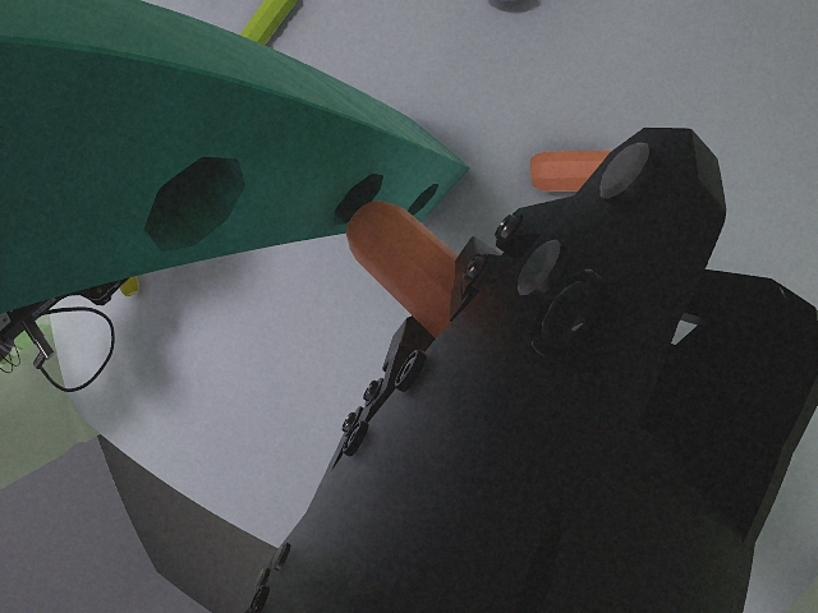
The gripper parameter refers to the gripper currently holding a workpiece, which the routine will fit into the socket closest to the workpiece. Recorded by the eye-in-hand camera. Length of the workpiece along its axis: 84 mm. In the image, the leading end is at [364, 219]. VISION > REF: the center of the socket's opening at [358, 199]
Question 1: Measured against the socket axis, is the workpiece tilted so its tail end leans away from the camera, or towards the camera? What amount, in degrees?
Towards, 11°
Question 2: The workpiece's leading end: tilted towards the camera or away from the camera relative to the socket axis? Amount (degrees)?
Away, 11°
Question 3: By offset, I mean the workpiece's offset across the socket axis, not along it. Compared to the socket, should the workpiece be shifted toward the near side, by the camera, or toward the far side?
Toward the far side, 3.8 mm.
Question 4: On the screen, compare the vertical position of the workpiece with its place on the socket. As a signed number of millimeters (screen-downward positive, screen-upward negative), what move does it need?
-3.2 mm
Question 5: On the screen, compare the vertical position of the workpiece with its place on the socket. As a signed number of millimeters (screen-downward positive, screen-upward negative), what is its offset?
+3.2 mm
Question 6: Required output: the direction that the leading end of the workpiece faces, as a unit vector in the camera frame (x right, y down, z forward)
[-0.69, -0.67, 0.26]
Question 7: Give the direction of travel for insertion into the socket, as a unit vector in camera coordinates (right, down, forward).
[-0.71, -0.70, 0.08]
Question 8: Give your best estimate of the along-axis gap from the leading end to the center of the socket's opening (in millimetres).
6.9 mm
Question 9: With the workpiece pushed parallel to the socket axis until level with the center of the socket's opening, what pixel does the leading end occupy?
[348, 204]
